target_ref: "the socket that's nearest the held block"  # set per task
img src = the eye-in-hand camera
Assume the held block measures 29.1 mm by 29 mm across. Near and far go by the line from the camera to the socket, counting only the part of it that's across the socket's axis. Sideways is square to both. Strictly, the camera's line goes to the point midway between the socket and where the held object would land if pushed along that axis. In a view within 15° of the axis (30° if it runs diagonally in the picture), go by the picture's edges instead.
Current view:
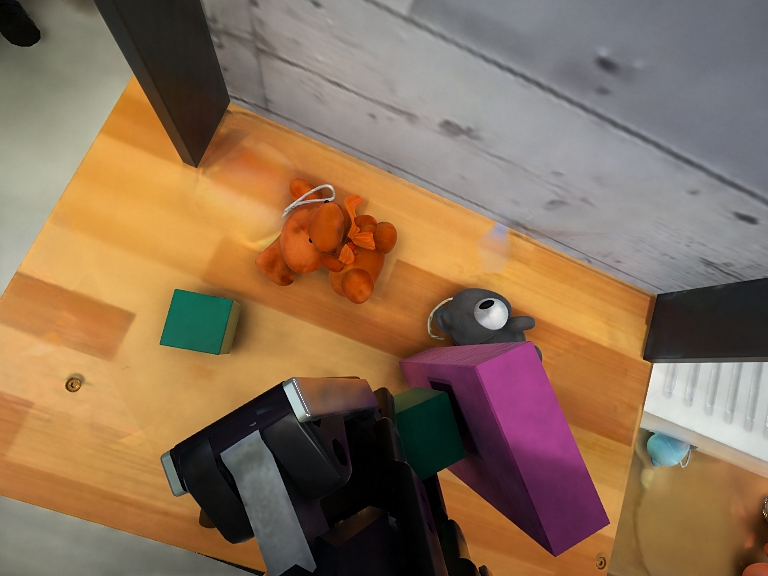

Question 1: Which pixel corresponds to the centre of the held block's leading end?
(439, 418)

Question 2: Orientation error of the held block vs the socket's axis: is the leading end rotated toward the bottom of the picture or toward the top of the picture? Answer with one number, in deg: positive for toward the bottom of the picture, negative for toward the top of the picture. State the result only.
0

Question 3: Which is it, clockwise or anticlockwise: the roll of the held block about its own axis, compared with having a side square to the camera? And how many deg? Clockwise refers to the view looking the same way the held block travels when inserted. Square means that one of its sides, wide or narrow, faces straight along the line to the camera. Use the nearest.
Clockwise, 20 degrees

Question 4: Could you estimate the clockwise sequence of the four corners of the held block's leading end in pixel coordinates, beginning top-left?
(416, 385), (447, 391), (467, 457), (433, 442)

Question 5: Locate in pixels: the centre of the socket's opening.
(451, 414)

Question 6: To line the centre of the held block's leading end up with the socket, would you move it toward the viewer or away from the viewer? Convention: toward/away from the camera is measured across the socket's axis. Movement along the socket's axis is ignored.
Toward

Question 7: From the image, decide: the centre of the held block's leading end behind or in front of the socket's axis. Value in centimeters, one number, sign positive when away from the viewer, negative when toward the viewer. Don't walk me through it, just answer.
0.52

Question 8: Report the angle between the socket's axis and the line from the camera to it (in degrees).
75 degrees

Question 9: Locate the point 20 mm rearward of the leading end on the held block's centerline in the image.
(402, 436)

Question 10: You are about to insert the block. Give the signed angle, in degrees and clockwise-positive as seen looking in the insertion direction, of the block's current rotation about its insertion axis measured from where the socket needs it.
+5°

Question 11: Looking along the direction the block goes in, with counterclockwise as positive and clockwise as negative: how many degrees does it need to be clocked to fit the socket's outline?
5°

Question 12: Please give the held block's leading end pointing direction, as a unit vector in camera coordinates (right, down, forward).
[0.88, -0.25, 0.41]

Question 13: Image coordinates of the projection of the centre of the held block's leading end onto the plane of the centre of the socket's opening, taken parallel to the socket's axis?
(448, 414)

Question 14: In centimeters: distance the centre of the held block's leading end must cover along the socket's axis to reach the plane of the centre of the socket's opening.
0.47 cm

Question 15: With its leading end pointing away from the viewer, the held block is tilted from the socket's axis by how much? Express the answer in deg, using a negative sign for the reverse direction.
12

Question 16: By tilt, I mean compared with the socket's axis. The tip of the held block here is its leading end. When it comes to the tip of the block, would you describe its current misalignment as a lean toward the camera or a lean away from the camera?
Away
